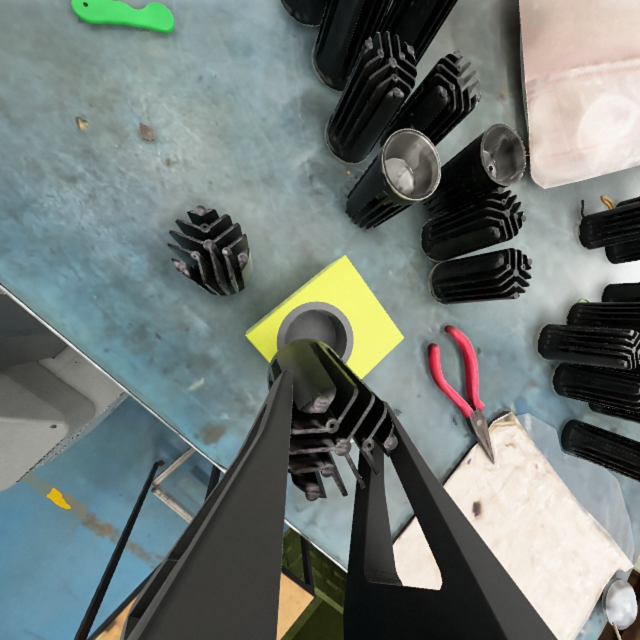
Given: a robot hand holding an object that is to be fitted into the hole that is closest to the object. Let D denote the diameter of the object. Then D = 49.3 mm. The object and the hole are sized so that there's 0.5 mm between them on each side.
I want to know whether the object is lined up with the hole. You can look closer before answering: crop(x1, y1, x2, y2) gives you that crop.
crop(210, 260, 420, 470)
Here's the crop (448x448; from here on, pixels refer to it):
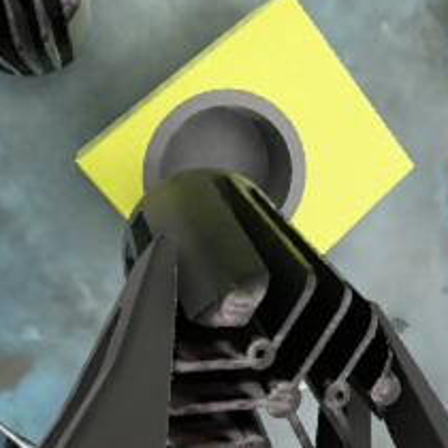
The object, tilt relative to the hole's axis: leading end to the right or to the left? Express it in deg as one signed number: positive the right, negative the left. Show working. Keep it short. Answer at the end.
Leading end at [202, 245]
50 mm back along its center line: [245, 325]
If it were straight, that would be at [253, 303]
The difference has a component of 8.1 px to the left
At about 4.44 px/mm, that's 8.1 / 4.44 = 1.8 mm
Its tail end leans asin(1.8 / 50) = 2° that way, so its leading end points to the right
So: 2
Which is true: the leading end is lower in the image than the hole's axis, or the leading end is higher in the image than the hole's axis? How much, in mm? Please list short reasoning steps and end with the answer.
Leading end at [202, 245], hole at [228, 173]
Gap along the axis ≈ 25.8 mm
Pushed straight in, it lands at [186, 227]
Its miss has a component of 51.5 px toward the bottom of the picture
Scale that way ≈ 2.75 px/mm
Offset = 51.5 / 2.75 = 18.7 mm
So: 18.7 mm lower
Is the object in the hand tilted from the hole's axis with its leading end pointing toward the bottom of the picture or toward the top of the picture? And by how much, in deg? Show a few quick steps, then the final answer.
Leading end at [202, 245]
50 mm back along its center line: [245, 325]
If it were straight, that would be at [253, 303]
The difference has a component of 22.2 px toward the bottom of the picture
At about 4.58 px/mm, that's 22.2 / 4.58 = 4.8 mm
Its tail end leans asin(4.8 / 50) = 6° that way, so its leading end points toward the top of the picture
So: 6° up
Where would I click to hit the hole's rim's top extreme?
[228, 104]
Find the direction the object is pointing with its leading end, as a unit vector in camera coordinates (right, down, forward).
[-0.24, -0.13, 0.96]
